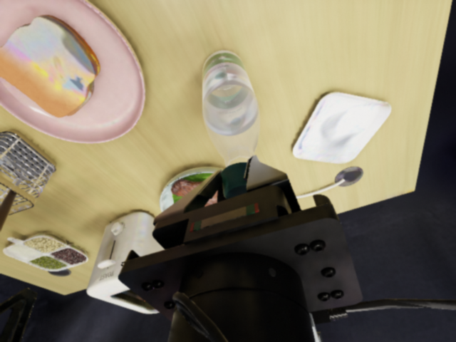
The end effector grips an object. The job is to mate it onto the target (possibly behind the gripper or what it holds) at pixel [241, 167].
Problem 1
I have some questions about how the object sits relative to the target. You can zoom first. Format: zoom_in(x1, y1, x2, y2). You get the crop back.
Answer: zoom_in(190, 120, 290, 220)
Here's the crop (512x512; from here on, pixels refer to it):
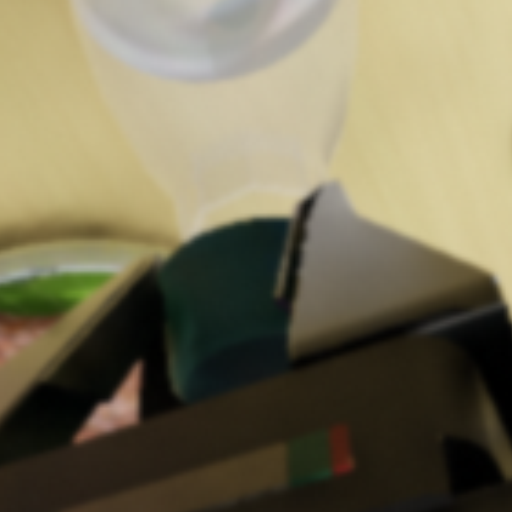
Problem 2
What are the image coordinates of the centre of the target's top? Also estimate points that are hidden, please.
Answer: [261, 241]
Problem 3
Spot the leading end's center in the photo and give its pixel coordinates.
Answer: [257, 279]
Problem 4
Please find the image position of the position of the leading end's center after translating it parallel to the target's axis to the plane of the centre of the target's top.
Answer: [251, 243]
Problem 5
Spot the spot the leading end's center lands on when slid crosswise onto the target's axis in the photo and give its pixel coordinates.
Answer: [267, 277]
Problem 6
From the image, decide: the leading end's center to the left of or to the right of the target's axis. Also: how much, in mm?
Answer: Left, 2 mm
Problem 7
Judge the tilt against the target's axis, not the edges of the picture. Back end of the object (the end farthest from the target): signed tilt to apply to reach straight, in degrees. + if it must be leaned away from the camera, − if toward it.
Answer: -11°
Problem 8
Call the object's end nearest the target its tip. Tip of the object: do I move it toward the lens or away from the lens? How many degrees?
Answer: Away from the lens, 11°
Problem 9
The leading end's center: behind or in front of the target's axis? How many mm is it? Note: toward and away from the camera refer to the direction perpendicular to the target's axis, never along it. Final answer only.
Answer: 0 mm
